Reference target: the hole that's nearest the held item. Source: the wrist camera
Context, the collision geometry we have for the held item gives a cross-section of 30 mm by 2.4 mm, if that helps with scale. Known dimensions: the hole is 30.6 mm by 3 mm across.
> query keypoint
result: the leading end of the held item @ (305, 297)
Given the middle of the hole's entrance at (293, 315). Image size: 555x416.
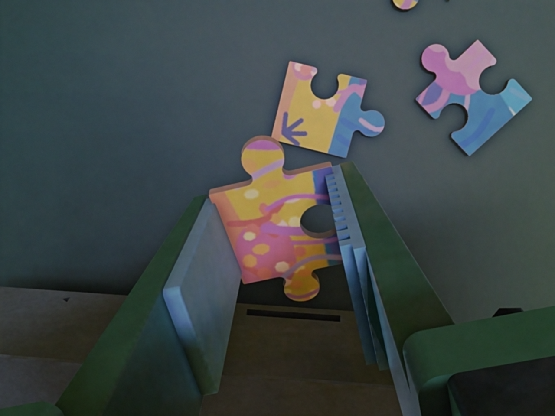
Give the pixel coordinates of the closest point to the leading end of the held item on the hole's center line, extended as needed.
(295, 269)
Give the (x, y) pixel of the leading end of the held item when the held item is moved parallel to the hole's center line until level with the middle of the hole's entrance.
(302, 346)
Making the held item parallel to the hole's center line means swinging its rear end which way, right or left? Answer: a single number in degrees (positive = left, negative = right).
-15
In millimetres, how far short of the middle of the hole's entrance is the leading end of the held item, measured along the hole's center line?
18.2 mm
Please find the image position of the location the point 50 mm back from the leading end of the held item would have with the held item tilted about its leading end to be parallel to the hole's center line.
(315, 127)
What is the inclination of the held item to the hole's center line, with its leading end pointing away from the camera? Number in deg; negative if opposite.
8
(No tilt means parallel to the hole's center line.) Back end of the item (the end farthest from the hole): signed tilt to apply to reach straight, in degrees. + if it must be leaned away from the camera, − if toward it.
8°
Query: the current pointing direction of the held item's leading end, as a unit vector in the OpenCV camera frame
[0.24, 0.80, 0.55]
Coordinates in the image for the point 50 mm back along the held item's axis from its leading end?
(258, 143)
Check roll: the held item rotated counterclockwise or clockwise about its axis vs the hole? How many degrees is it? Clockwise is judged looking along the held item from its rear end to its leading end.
Counterclockwise, 6 deg
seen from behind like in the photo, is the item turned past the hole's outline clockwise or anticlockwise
anticlockwise
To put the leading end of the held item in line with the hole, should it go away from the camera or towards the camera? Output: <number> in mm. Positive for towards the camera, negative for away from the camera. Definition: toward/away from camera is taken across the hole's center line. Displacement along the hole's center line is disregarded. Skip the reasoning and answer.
-13.8
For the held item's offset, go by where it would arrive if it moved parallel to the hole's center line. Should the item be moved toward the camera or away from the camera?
away from the camera
